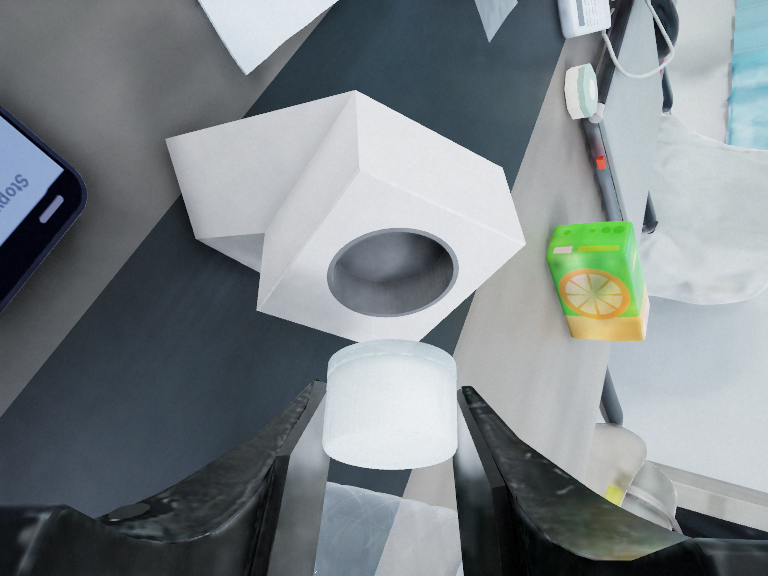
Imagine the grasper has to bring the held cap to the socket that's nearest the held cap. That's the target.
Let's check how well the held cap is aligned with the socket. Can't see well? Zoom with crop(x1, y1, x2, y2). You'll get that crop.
crop(210, 150, 520, 460)
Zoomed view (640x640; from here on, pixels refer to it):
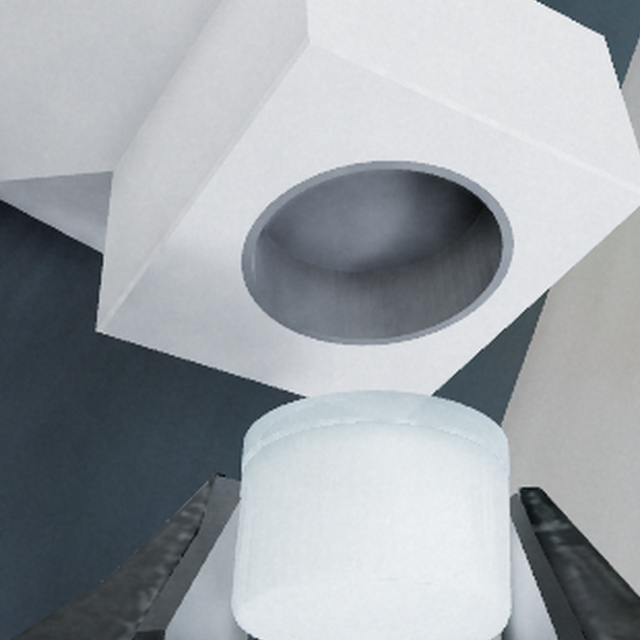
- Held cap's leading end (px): (375, 451)
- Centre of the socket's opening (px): (377, 261)
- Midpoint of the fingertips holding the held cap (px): (371, 475)
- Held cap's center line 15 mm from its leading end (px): (372, 573)
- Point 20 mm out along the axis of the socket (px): (389, 386)
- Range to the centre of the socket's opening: 15.4 cm
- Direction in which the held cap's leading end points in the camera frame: [0.03, -0.85, 0.53]
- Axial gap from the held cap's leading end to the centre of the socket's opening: 24.7 mm
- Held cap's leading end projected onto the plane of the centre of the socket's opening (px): (363, 295)
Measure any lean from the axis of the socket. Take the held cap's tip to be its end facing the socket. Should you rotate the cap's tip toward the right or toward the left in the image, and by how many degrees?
Toward the left, 5.4°
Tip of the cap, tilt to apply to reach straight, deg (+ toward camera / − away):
-8.1°
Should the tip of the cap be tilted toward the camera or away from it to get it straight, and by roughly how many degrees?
Away from the camera, 8.1°
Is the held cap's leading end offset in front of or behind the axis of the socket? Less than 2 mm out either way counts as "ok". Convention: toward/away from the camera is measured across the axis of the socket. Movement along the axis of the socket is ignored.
Behind
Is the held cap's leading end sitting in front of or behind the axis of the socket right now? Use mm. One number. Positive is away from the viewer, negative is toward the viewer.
6.5
